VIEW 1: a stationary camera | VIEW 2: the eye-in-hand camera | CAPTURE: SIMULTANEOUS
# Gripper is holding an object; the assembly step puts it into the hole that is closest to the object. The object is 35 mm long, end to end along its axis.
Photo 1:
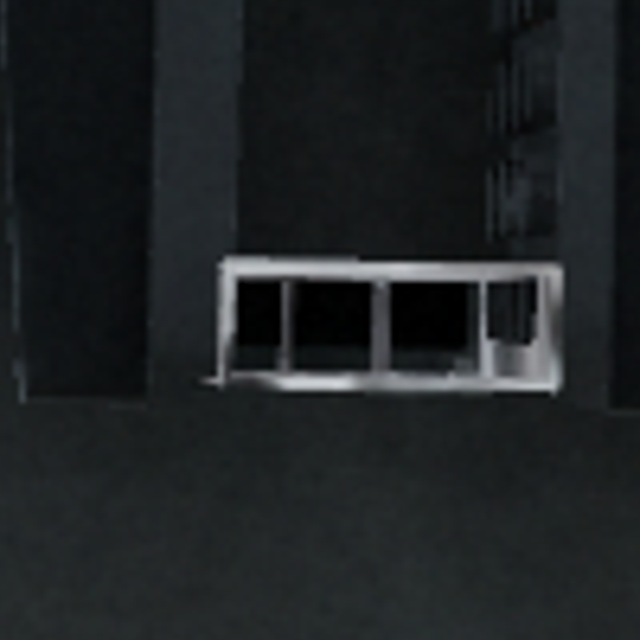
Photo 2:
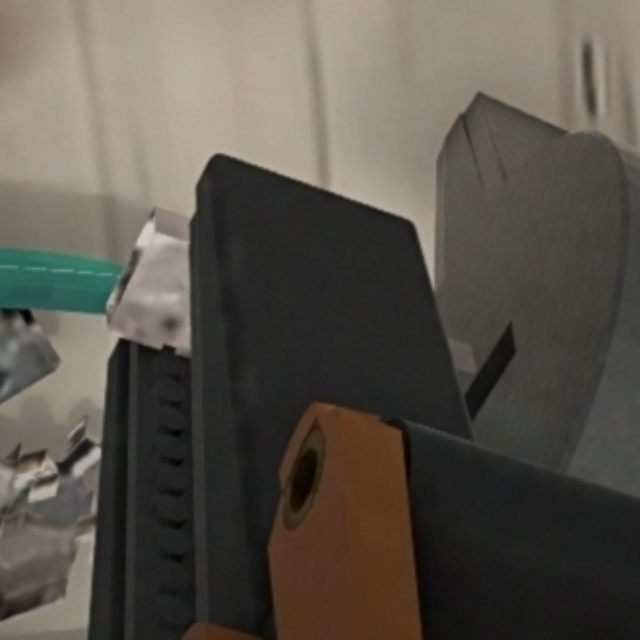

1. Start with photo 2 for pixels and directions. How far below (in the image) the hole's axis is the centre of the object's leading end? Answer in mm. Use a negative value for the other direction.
-0.5
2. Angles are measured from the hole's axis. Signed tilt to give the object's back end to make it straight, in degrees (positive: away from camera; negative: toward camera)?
+3.2°
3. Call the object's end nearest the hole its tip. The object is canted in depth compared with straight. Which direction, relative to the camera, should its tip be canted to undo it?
Toward the camera
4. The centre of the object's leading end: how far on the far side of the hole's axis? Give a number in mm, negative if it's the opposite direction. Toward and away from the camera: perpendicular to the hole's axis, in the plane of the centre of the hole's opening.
-0.2
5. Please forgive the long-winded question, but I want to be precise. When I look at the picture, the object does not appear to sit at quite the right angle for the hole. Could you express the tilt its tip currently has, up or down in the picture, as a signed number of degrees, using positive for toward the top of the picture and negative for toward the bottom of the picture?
+4.6°
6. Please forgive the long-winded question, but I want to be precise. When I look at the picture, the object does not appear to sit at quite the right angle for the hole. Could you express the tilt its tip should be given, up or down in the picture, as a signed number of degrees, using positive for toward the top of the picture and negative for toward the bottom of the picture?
-4.6°
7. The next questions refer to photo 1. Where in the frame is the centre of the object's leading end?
[332, 331]
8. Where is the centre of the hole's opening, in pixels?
[343, 326]
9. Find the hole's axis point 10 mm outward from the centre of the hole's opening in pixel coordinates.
[348, 346]
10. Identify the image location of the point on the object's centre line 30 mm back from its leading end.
[382, 329]
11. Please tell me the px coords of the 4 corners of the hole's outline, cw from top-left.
[193, 258], [495, 264], [491, 393], [190, 388]
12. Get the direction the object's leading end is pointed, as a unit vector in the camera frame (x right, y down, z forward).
[-0.14, 0.07, 0.99]
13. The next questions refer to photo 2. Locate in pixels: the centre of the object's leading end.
[463, 374]
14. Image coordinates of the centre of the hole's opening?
[481, 387]
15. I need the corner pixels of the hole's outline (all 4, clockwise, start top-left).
[511, 319], [516, 353], [452, 454], [449, 419]
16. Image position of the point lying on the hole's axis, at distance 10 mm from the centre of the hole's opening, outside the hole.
[391, 349]
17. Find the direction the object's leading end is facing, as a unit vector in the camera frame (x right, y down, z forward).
[0.91, 0.34, 0.25]
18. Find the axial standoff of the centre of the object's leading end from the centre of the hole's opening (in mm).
2.3 mm
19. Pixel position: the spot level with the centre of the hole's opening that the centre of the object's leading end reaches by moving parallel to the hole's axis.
[484, 382]
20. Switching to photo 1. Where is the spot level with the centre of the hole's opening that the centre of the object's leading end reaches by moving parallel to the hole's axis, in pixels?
[331, 326]
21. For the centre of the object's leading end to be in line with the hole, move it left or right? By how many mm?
Right, 0.5 mm
